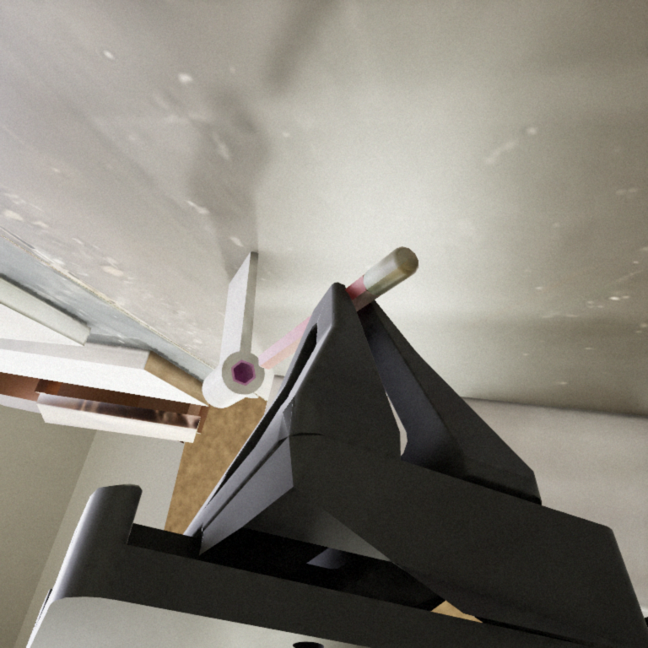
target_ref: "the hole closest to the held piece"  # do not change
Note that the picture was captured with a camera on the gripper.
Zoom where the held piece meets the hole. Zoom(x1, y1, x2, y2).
zoom(220, 340, 320, 440)
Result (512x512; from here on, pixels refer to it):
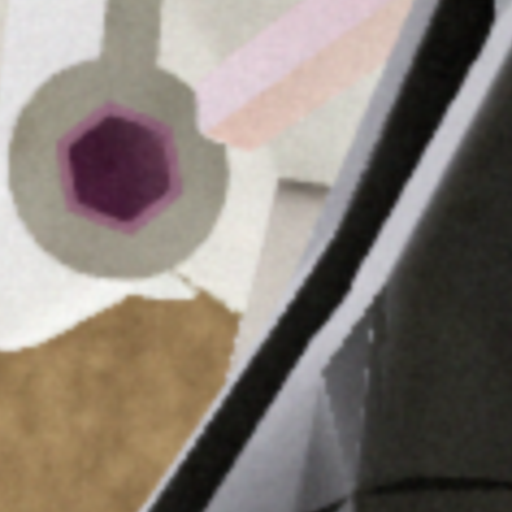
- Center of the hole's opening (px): (119, 168)
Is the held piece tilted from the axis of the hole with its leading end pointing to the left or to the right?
Left
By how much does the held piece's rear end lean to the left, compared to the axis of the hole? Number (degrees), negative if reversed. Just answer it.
-2
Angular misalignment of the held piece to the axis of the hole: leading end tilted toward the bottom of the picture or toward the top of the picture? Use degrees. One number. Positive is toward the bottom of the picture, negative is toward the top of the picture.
+2
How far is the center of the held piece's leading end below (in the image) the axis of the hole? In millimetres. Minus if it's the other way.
+0.2
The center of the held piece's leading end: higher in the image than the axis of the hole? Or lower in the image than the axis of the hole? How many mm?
0.2 mm lower
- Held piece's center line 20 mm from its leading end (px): (279, 75)
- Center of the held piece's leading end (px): (203, 129)
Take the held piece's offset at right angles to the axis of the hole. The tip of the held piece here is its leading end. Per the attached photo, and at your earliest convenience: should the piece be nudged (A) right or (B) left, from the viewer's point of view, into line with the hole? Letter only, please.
B
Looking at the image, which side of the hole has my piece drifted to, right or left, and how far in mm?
Right, 2.3 mm
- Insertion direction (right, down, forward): [-0.38, 0.26, 0.89]
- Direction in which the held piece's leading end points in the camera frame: [-0.41, 0.29, 0.87]
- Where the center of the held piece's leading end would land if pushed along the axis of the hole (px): (143, 171)
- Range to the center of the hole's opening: 25.4 cm
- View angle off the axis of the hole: 17°
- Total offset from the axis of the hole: 2.3 mm
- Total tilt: 3°
